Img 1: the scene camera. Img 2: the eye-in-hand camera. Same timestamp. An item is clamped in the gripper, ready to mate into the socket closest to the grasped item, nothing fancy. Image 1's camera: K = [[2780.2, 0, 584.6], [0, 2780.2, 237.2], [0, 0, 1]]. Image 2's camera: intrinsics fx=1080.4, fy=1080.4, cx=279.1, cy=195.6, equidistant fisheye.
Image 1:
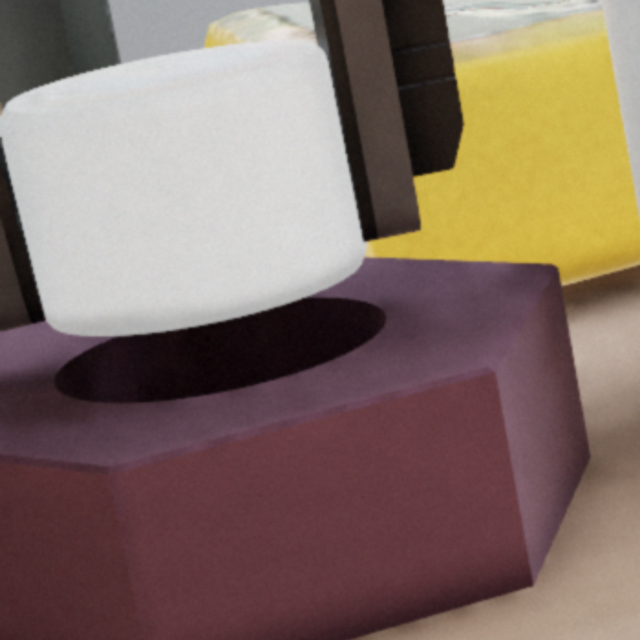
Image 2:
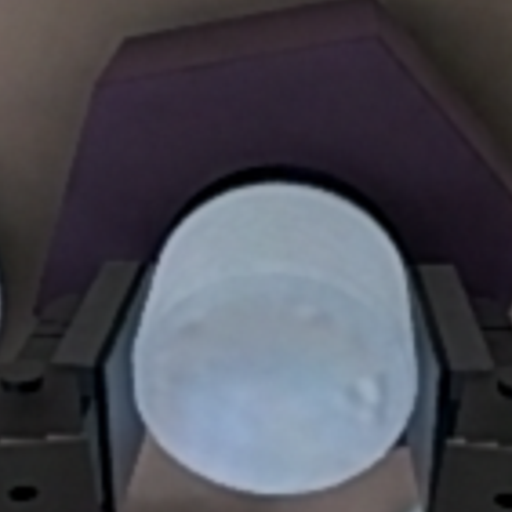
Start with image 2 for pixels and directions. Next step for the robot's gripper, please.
Shift the item 1.6 mm away from the camera. Then slide it straight in.
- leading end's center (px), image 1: (206, 289)
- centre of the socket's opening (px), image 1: (220, 347)
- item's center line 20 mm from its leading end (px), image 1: (171, 117)
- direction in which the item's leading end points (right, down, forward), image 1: [0.17, 0.96, 0.21]
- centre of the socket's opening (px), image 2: (281, 279)
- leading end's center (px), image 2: (281, 294)
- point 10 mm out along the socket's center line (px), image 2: (278, 312)
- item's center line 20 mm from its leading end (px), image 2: (274, 371)
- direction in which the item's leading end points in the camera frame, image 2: [0.05, -0.43, 0.90]
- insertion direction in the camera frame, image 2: [0.05, -0.41, 0.91]
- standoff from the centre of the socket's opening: 7.4 mm
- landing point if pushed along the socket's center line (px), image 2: (283, 270)
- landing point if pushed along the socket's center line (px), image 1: (219, 351)
